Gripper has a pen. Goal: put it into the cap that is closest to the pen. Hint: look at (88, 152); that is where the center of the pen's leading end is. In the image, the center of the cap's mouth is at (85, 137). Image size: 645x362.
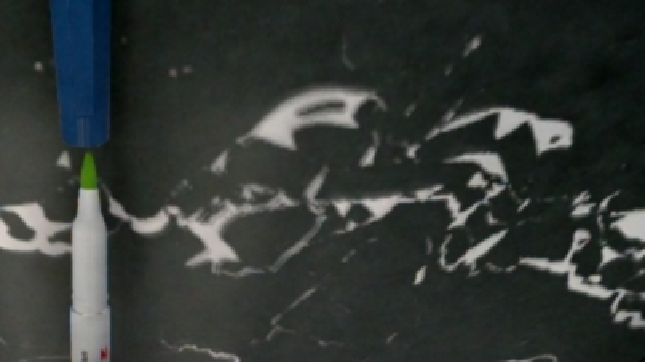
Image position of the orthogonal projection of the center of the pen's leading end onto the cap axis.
(85, 140)
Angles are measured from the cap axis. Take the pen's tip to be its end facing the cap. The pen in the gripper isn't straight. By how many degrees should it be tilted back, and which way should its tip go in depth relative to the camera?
16°, tip toward the camera
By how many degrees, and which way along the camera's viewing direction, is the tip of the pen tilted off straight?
16° away from the camera
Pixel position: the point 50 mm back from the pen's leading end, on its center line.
(90, 353)
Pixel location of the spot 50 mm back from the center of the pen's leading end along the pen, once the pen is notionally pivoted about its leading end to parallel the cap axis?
(94, 323)
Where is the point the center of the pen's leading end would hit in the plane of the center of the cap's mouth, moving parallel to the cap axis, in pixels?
(88, 149)
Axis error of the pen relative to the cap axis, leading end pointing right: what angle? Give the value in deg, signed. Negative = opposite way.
1
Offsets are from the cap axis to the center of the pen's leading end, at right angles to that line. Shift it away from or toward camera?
Away
